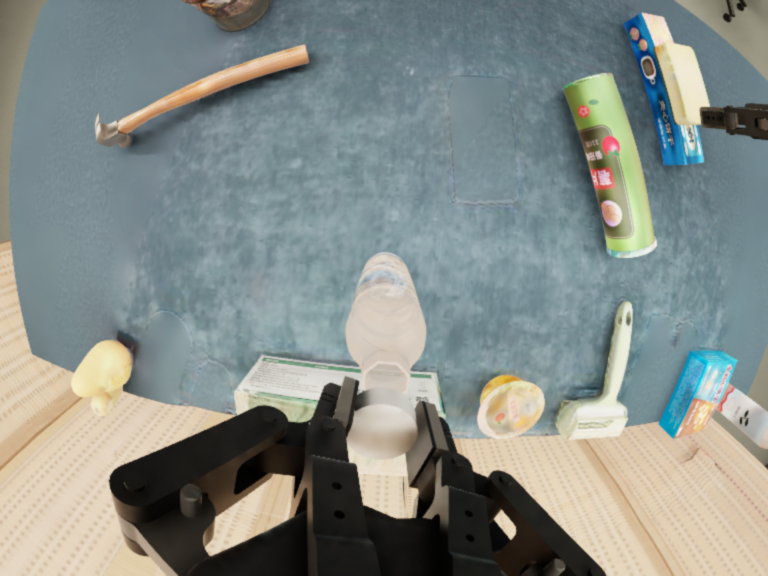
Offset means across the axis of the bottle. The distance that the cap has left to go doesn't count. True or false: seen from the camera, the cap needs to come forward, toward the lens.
True
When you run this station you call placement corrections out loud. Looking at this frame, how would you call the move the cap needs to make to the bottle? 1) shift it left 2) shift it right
2
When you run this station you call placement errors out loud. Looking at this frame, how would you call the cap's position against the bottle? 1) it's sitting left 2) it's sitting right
1
